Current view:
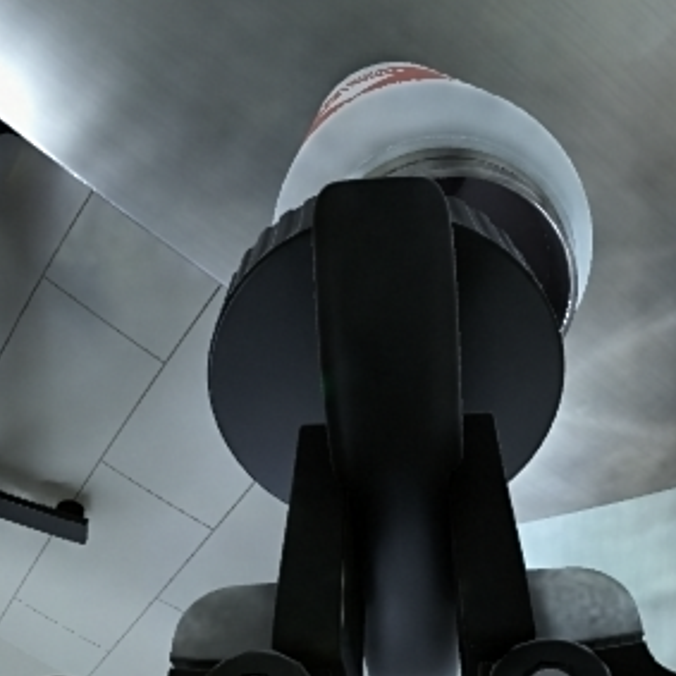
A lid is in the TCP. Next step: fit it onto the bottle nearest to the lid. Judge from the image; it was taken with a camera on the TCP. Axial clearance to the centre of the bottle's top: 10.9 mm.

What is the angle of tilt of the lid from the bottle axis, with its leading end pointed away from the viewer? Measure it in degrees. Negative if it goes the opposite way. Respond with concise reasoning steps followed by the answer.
Leading end at (382,340)
50 mm back along its center line: (395,481)
If it were straight, that would be at (396,479)
The difference has a component of 1.9 px away from the viewer
At about 5.4 px/mm, that's 1.9 / 5.4 = 0.4 mm
Its rear end leans asin(0.4 / 50) = 0° that way
Final answer: 0

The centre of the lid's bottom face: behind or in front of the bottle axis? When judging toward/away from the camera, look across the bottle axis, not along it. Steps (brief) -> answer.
Leading end at (382,340), bottle at (452,297)
Gap along the axis ≈ 10.9 mm
Pushed straight on, it lands at (380,320)
Its miss has a component of 6.4 px away from the viewer
Scale that way ≈ 4.09 px/mm
Offset = 6.4 / 4.09 = 1.6 mm
Final answer: Behind

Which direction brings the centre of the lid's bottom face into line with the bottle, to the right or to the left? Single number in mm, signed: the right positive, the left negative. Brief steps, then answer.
Leading end at (382,340), bottle at (452,297)
Gap along the axis ≈ 10.9 mm
Pushed straight on, it lands at (380,320)
Its miss has a component of 75.4 px to the left
Scale that way ≈ 4.43 px/mm
Offset = 75.4 / 4.43 = 17.0 mm
Final answer: 17.0

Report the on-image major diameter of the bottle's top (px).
258

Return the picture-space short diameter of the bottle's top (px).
238

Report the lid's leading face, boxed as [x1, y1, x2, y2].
[222, 181, 539, 472]

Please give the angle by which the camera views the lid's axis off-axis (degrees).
25

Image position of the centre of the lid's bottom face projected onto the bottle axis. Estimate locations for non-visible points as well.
(459,315)
